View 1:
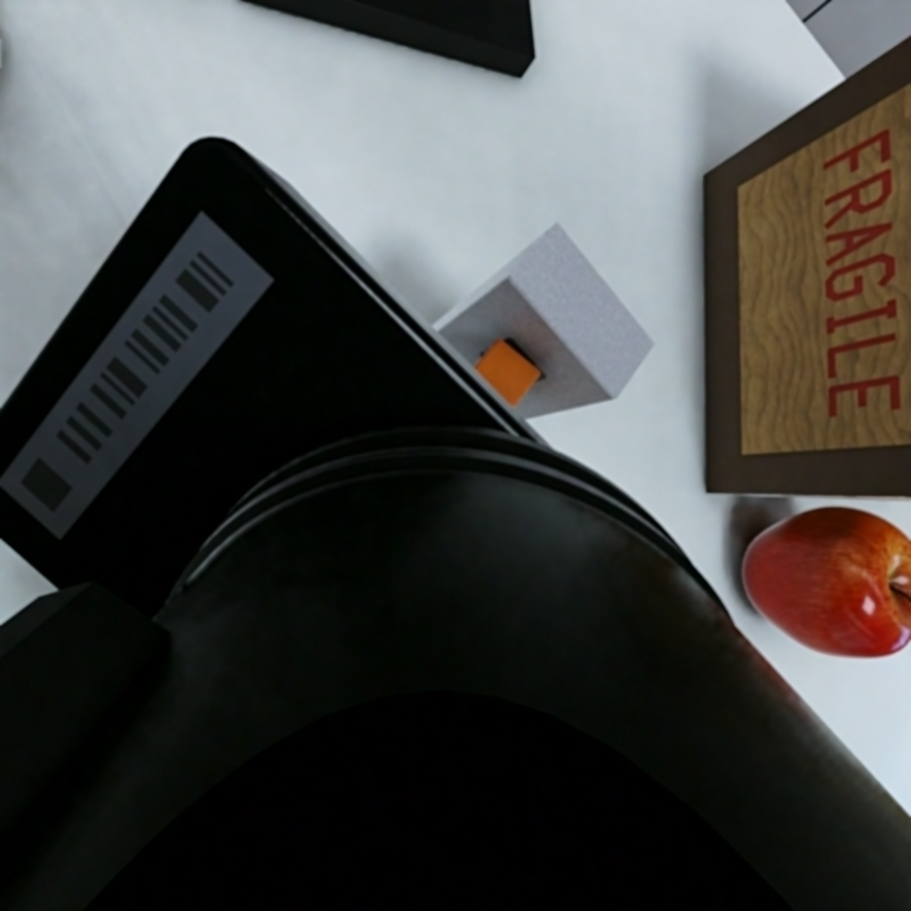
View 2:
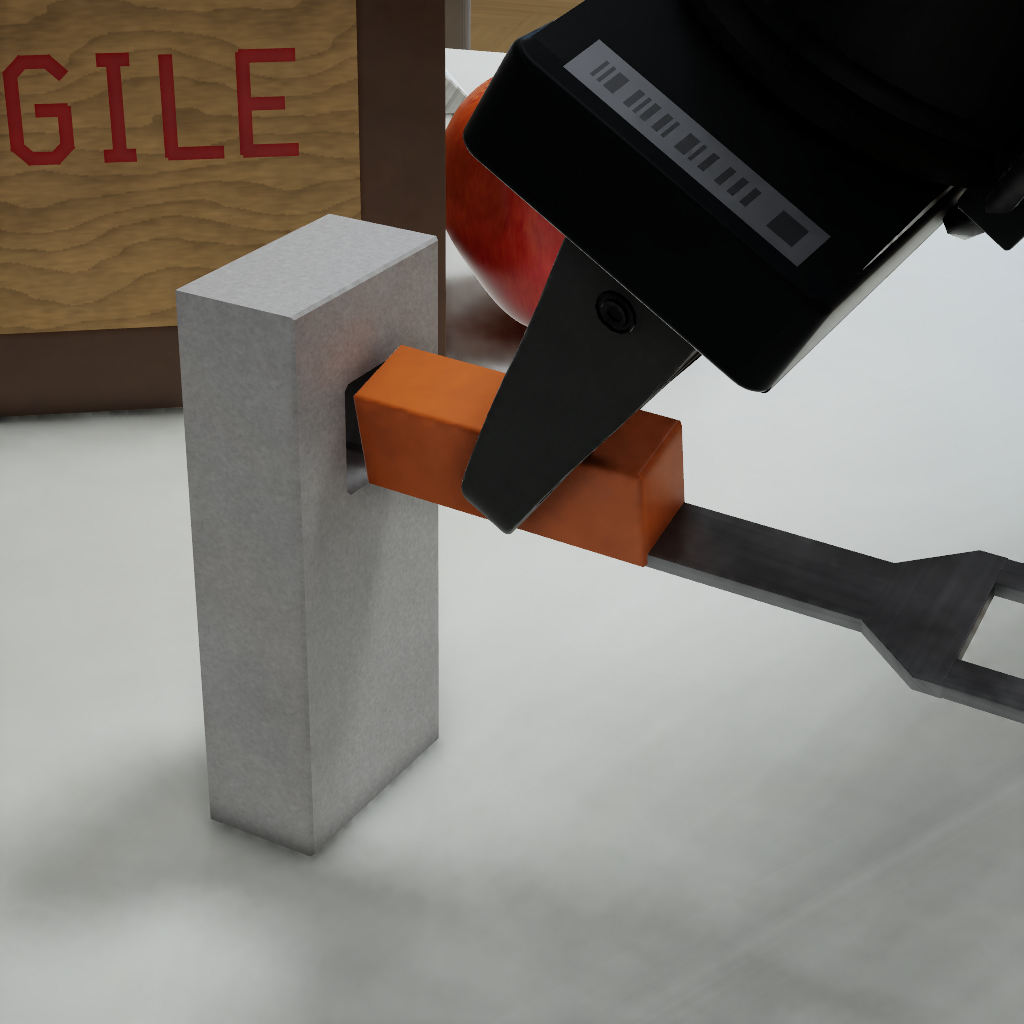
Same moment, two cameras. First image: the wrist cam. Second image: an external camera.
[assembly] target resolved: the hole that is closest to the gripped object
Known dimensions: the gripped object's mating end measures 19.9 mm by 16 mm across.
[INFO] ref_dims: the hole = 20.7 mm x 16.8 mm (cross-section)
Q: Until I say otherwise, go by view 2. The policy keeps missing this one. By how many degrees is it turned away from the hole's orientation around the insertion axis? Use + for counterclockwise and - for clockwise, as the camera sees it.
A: 15.2°
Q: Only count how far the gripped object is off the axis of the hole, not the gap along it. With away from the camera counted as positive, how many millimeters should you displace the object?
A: 2 mm
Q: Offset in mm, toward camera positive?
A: 2 mm
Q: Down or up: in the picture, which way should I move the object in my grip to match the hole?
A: down
